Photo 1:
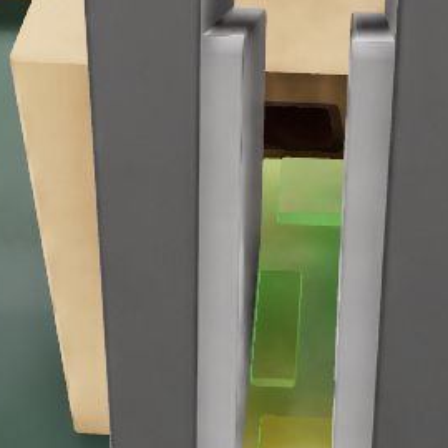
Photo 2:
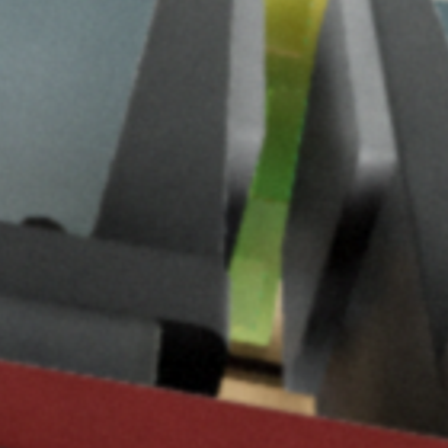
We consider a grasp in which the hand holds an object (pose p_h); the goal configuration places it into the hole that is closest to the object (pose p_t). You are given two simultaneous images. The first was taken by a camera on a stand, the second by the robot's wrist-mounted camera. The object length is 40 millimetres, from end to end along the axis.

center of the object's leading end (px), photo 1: (306, 158)
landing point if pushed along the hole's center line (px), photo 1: (306, 149)
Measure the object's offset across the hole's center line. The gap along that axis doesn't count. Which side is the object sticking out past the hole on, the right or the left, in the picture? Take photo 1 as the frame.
right
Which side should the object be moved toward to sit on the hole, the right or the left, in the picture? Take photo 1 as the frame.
left
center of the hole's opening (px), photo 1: (282, 126)
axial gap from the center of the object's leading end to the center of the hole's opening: 1.5 mm
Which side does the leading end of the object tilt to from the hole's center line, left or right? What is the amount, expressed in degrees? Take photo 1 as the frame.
left, 1 deg
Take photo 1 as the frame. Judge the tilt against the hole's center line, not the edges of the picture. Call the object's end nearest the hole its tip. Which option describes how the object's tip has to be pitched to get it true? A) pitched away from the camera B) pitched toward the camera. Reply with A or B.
A
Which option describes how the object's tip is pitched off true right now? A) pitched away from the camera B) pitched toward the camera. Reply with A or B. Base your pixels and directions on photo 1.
B
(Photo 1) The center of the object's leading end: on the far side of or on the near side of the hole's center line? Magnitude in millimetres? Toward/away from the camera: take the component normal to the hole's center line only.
far side, 2.5 mm
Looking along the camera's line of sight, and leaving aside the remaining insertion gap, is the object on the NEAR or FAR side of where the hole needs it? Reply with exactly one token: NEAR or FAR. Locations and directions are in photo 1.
FAR
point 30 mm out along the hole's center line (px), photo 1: (258, 339)
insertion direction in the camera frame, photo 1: [0.07, -0.71, 0.70]
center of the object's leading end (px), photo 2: (228, 339)
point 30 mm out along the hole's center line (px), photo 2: (311, 77)
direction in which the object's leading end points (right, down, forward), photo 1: [0.07, -0.83, 0.55]
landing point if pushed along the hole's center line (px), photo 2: (225, 352)
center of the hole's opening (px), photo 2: (250, 364)
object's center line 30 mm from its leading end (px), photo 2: (278, 60)
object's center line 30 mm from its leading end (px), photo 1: (288, 417)
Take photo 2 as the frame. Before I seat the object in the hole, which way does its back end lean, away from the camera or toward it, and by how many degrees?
Away from the camera, by 11 degrees.
